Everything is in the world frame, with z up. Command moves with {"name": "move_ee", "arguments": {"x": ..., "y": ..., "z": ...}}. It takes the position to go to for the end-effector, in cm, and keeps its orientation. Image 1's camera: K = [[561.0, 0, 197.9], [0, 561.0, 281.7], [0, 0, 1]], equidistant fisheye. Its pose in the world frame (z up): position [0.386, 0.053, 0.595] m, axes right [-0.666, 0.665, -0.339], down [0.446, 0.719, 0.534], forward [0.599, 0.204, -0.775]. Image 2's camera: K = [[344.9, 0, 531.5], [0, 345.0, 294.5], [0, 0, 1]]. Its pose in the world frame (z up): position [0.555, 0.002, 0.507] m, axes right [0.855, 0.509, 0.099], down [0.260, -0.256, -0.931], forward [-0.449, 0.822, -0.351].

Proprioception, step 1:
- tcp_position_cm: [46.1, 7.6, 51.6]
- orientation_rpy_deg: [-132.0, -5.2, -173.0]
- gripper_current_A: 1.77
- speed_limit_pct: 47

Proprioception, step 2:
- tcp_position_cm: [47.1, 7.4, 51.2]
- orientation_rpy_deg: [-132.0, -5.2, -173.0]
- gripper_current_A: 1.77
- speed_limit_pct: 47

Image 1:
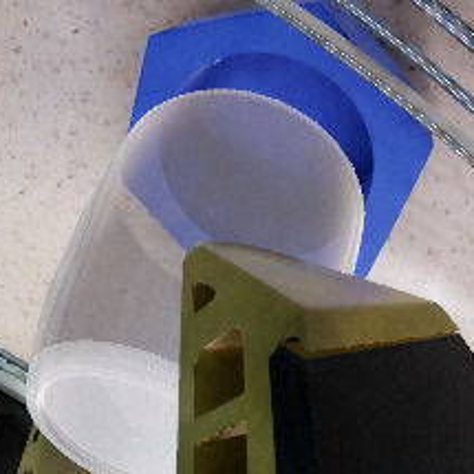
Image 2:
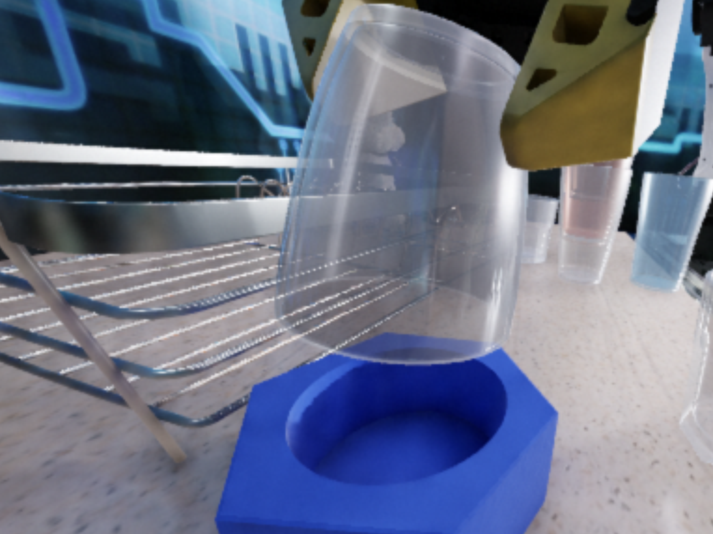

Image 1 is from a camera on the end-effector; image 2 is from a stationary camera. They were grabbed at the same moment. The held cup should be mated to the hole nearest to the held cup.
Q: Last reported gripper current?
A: 1.77 A
